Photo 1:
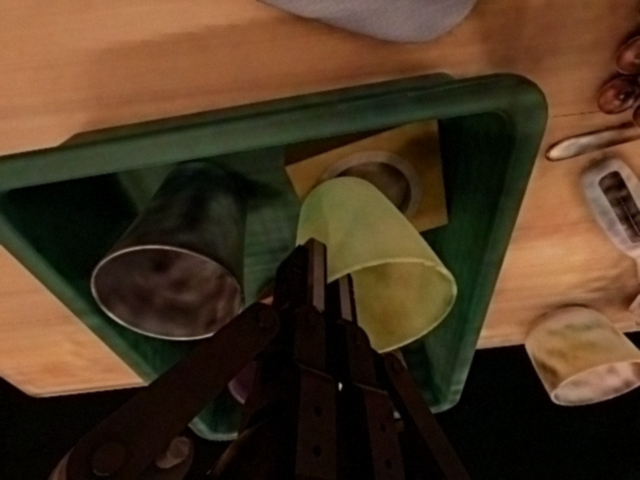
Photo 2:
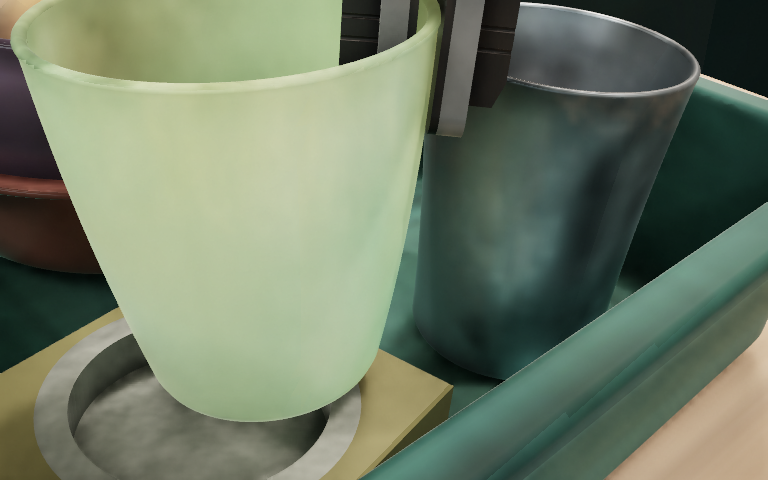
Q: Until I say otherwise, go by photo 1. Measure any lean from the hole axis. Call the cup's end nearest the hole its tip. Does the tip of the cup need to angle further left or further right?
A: Further right
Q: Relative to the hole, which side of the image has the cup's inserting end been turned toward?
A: Left
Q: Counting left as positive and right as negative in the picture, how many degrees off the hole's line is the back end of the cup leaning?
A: -4°
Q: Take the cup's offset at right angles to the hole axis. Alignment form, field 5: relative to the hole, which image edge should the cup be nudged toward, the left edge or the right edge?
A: Right edge
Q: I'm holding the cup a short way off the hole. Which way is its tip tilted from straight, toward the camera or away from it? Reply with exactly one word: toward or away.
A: toward
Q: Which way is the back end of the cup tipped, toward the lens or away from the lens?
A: Away from the lens
